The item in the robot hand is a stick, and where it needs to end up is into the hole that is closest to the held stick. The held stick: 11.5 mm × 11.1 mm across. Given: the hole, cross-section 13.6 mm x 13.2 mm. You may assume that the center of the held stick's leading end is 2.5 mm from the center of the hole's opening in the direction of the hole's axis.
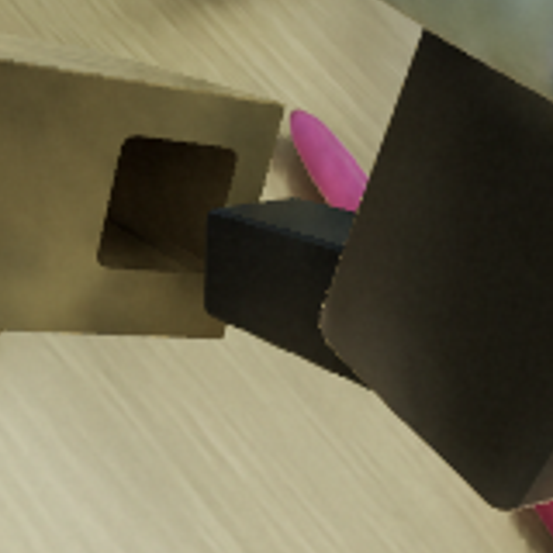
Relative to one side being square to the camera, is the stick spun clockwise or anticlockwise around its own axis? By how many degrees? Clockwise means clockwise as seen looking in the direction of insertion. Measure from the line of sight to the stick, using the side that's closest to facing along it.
23° anticlockwise
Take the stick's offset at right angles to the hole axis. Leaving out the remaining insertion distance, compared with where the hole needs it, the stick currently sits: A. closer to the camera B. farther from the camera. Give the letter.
B
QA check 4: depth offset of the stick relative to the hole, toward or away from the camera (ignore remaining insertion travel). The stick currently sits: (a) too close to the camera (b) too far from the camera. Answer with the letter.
b
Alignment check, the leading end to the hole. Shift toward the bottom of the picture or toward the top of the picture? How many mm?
0.5 mm up
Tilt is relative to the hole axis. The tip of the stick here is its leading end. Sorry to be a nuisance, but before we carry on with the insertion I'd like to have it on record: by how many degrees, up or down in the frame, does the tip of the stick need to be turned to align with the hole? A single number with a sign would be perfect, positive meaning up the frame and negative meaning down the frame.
+5°
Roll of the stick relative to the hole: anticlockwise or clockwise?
anticlockwise
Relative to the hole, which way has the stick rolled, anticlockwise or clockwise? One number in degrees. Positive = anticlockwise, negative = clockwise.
12
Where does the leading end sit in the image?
x=248, y=254
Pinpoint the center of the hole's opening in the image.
x=167, y=207
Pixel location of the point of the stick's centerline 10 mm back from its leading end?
x=309, y=275
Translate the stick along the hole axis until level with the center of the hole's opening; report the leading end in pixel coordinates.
x=234, y=247
